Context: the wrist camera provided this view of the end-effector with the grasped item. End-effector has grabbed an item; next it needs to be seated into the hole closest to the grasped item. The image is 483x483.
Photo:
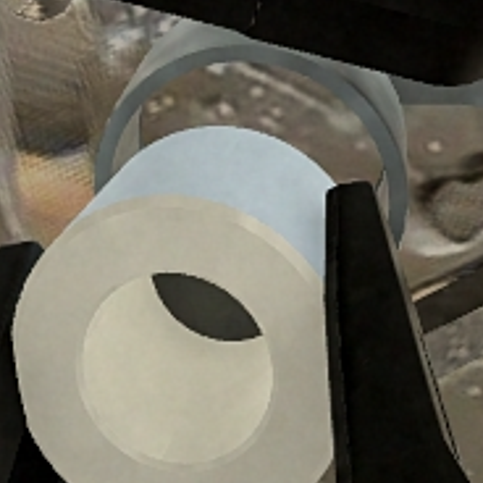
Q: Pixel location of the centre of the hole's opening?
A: x=247, y=196

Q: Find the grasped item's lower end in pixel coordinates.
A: x=226, y=261

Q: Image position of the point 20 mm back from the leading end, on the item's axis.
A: x=197, y=323

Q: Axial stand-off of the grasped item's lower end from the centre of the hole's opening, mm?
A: 3.5 mm

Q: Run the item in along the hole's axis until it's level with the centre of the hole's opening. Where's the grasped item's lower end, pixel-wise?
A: x=230, y=248

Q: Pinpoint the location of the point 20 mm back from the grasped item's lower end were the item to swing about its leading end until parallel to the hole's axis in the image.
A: x=205, y=346

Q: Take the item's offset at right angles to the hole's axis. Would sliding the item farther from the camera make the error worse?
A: Yes

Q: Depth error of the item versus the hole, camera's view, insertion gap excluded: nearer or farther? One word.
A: farther

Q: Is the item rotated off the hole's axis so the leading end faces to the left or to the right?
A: Right

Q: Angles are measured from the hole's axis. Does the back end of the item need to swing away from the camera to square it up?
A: Yes

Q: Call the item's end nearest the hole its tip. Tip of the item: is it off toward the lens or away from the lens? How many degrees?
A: Away from the lens, 6°
